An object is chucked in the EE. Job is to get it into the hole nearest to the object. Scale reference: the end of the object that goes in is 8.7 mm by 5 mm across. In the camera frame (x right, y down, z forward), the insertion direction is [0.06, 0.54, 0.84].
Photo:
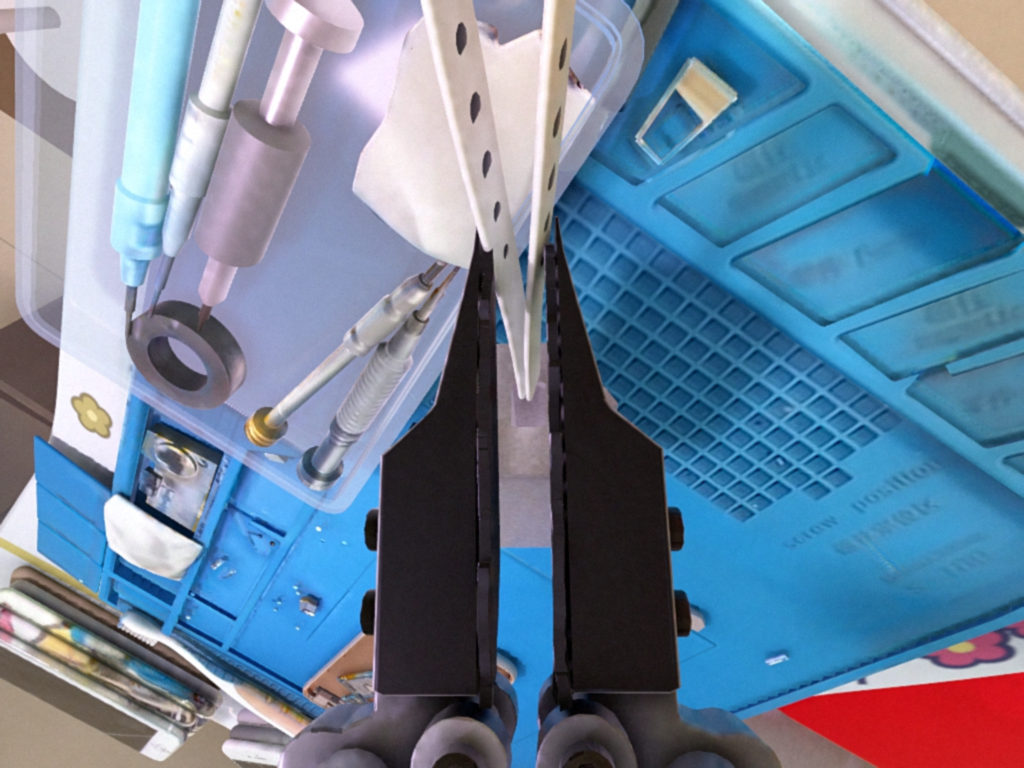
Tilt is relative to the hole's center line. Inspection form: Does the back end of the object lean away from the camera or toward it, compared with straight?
The back end leans 4° toward the camera.

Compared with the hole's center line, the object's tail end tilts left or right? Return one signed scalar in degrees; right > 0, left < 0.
0

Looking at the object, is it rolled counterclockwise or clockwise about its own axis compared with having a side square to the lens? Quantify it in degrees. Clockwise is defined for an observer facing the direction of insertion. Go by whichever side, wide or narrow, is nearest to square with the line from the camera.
18° clockwise

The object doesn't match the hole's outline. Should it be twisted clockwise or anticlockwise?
anticlockwise

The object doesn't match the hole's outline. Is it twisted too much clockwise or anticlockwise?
clockwise

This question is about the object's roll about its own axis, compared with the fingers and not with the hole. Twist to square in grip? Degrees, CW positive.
-16°

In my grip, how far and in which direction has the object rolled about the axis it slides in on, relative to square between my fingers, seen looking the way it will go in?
16° clockwise

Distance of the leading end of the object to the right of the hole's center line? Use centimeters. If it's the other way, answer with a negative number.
0.04

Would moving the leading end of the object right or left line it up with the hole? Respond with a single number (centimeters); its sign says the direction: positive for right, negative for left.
-0.04

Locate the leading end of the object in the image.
(529, 384)

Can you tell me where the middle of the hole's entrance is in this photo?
(528, 404)

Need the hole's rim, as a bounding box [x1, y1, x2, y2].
[511, 381, 546, 427]

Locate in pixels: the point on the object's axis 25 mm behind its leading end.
(525, 317)

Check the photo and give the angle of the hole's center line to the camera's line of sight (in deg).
31

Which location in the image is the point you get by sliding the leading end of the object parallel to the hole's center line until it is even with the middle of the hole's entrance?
(529, 391)

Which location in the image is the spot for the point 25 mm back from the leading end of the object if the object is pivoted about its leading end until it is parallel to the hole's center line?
(524, 309)

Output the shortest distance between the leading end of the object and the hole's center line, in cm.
0.32
